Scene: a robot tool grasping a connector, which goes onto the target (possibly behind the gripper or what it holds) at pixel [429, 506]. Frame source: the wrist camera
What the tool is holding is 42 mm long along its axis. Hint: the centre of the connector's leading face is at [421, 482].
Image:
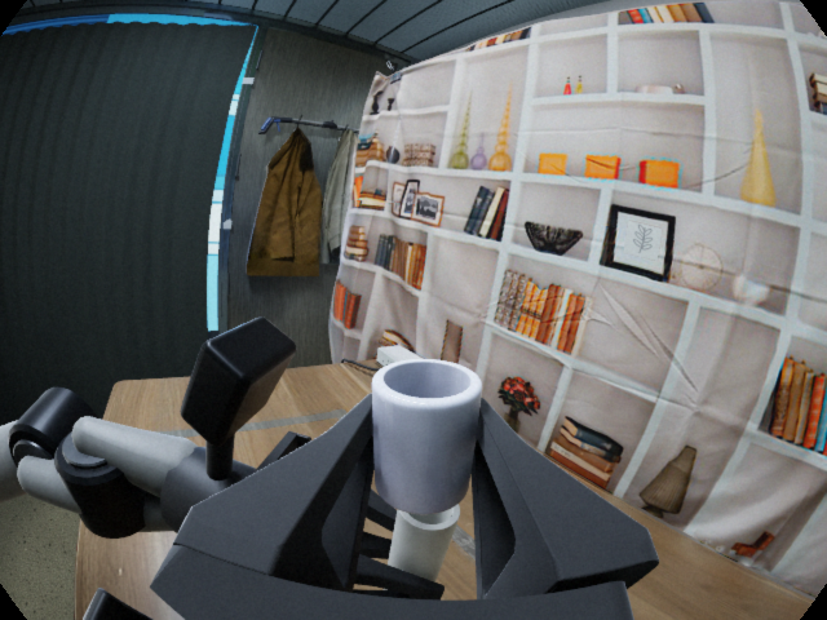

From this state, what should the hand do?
Swing the connector's back end 6 degrees right, pivoting on its leading end. Shift the connector 4.9 mm right and 10.1 mm to the far side. Then slide it straight on.
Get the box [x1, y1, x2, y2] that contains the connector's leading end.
[375, 455, 468, 516]
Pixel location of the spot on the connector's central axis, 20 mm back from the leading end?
[424, 438]
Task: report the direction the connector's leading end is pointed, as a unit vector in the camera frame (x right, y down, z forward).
[-0.03, 0.97, 0.23]
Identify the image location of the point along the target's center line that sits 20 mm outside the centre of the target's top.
[438, 472]
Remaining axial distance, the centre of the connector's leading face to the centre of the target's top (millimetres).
21.9 mm
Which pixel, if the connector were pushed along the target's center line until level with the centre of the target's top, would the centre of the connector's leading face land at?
[413, 521]
